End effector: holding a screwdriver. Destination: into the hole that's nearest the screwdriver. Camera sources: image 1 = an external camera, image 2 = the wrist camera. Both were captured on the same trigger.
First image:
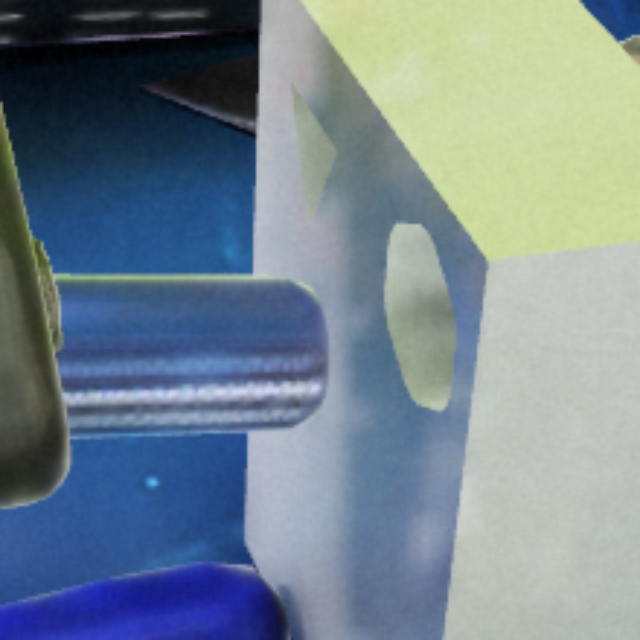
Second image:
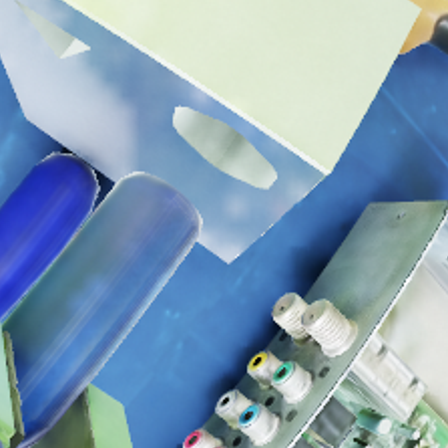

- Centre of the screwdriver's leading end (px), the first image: (312, 352)
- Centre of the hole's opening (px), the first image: (418, 316)
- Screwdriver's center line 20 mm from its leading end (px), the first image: (114, 355)
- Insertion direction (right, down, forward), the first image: [0.90, -0.18, 0.39]
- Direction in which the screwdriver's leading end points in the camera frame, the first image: [0.87, -0.07, 0.48]
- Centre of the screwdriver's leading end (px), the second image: (169, 196)
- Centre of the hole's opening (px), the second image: (223, 148)
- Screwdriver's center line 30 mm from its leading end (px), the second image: (49, 351)
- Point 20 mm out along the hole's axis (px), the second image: (146, 255)
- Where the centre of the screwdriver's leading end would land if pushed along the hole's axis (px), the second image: (204, 147)
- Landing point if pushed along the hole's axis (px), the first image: (405, 339)
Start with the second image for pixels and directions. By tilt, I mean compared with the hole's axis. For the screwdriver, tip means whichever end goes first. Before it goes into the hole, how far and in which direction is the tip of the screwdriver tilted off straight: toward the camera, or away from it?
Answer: 8° away from the camera
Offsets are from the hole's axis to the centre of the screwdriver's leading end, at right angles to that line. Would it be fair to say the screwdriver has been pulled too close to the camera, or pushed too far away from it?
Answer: pushed
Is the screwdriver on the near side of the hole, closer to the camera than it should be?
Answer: No
